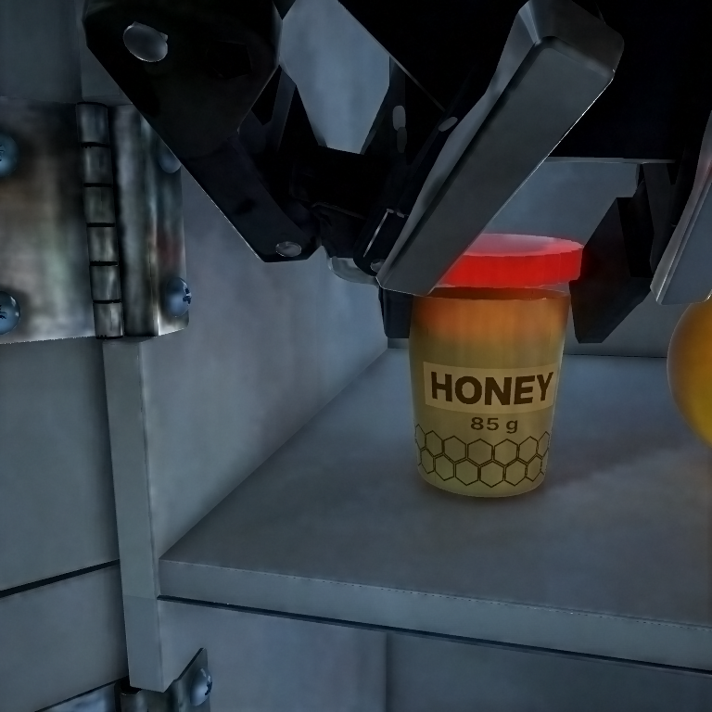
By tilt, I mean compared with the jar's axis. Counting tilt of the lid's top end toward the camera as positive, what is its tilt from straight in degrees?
6.8°
